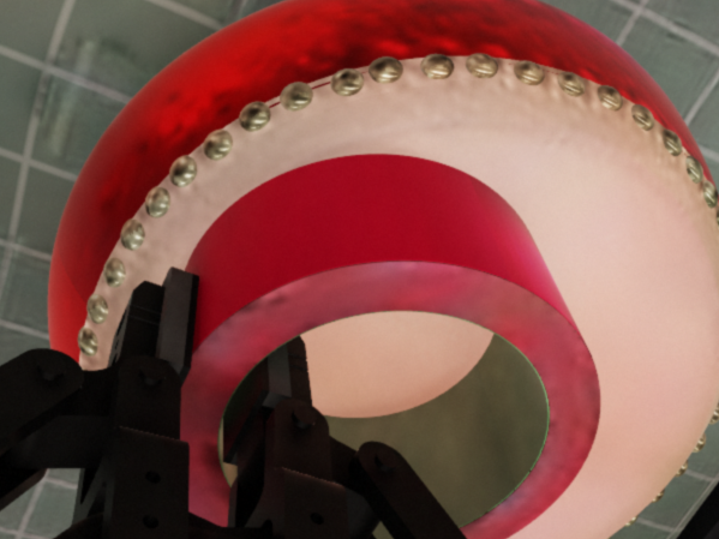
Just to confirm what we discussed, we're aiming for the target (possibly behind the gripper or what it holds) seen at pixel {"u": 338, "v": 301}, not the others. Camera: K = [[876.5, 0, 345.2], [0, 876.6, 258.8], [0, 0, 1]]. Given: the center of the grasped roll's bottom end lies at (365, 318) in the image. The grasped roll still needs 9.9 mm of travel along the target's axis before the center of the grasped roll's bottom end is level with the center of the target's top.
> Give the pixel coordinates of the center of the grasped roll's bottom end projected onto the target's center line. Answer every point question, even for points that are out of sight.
(342, 320)
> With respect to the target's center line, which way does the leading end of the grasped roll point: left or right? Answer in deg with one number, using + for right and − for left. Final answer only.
4
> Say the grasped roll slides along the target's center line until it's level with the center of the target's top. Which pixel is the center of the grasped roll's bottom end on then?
(360, 300)
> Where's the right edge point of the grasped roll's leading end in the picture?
(549, 280)
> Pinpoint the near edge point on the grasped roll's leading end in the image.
(324, 159)
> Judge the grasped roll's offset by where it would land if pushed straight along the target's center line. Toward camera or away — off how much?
1.4 mm away from the camera.
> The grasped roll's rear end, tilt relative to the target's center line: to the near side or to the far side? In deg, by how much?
Far side, 7 deg
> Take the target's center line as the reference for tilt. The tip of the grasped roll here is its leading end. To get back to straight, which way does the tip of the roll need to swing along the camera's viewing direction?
Away from the camera
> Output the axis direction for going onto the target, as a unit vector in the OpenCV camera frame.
[-0.13, -0.46, 0.88]
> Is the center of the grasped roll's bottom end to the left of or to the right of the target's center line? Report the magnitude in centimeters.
Right, 0.62 cm
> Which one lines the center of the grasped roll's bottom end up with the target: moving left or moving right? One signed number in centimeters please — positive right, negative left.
-0.62
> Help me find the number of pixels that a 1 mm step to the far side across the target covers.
3.0
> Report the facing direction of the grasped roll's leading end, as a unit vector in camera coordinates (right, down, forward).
[-0.08, -0.57, 0.81]
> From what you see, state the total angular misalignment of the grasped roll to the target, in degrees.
8 deg
